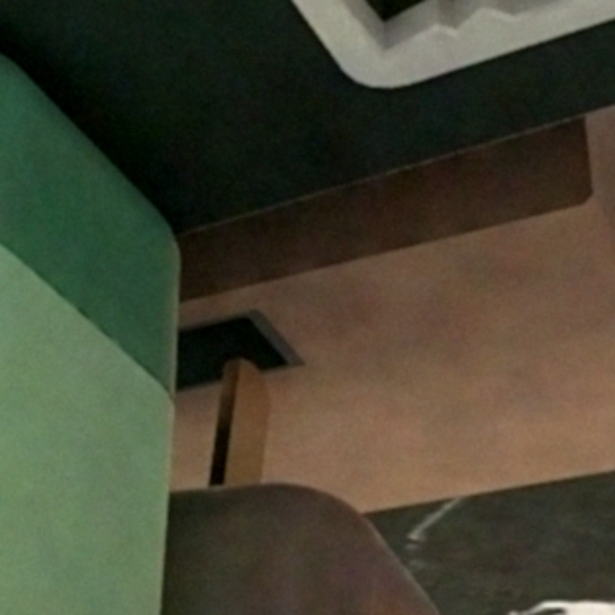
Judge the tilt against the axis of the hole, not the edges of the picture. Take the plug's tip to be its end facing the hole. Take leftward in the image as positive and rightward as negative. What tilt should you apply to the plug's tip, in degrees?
5.7°
